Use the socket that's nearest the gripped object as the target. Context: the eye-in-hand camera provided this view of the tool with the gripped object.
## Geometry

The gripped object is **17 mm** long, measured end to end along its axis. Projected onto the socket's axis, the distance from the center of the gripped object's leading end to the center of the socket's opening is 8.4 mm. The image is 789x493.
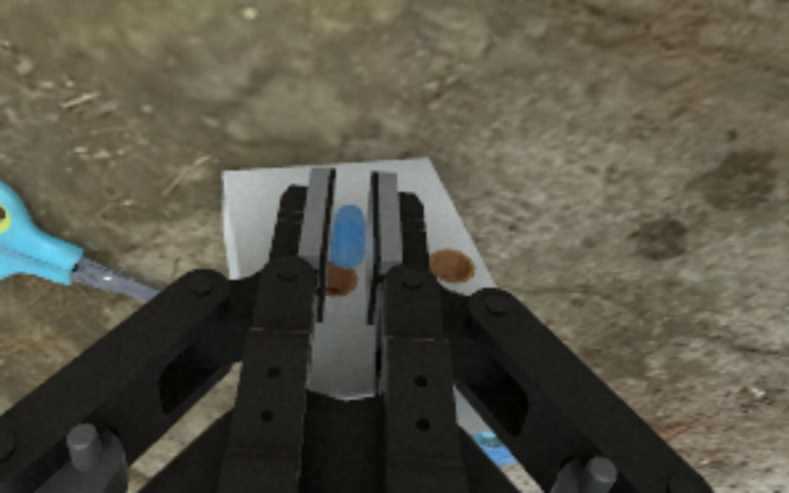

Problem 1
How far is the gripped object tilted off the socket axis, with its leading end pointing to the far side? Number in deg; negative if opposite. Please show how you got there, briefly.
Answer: If it were straight, the gripped object would be seen about 46° from end-on
It's seen about 42° from end-on
Its rear end leans 46 - 42 = 4° to the near side, so its leading end points to the far side
Final answer: +4
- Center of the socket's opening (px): [333, 278]
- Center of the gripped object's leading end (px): [346, 254]
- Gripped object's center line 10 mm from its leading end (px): [348, 231]
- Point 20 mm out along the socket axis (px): [338, 228]
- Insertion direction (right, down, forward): [-0.09, 0.79, 0.61]
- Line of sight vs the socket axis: 44°
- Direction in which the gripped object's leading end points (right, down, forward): [-0.07, 0.74, 0.67]
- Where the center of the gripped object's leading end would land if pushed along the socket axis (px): [343, 274]
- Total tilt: 5°
